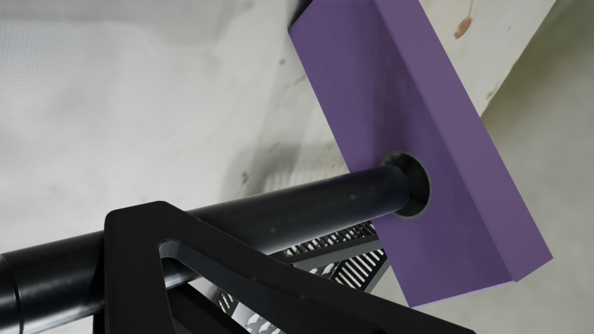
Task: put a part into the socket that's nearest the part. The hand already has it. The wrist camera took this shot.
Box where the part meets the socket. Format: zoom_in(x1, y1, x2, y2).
zoom_in(240, 50, 450, 260)
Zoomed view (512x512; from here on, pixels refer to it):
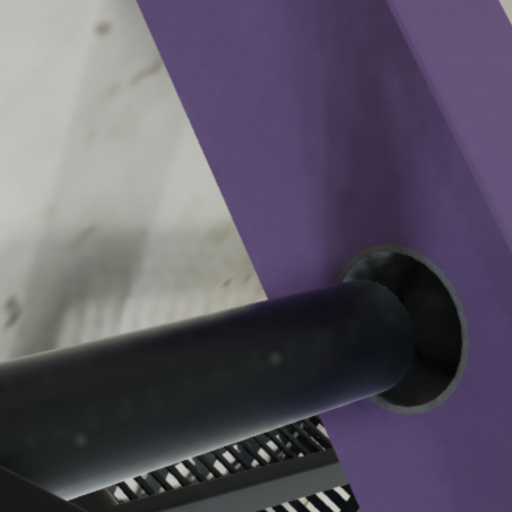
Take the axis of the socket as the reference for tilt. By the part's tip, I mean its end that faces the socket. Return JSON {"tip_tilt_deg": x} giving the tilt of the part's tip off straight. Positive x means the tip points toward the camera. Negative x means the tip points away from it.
{"tip_tilt_deg": -3}
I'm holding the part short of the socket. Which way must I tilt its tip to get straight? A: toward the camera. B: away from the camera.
A
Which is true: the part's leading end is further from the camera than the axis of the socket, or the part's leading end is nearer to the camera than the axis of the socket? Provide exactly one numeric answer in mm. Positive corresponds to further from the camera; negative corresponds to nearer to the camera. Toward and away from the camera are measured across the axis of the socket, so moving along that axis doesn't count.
4.9
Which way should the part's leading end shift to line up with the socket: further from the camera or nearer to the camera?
Nearer
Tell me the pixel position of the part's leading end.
[366, 335]
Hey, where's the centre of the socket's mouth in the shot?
[395, 329]
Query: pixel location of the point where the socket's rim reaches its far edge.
[338, 346]
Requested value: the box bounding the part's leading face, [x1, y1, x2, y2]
[320, 279, 415, 392]
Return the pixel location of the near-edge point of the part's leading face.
[411, 322]
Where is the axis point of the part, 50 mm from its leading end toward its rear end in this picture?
[121, 406]
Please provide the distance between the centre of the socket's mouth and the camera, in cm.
17.9 cm
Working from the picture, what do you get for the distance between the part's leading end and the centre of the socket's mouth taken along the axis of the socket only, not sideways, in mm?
0.8 mm
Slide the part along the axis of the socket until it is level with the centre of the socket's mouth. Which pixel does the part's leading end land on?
[369, 334]
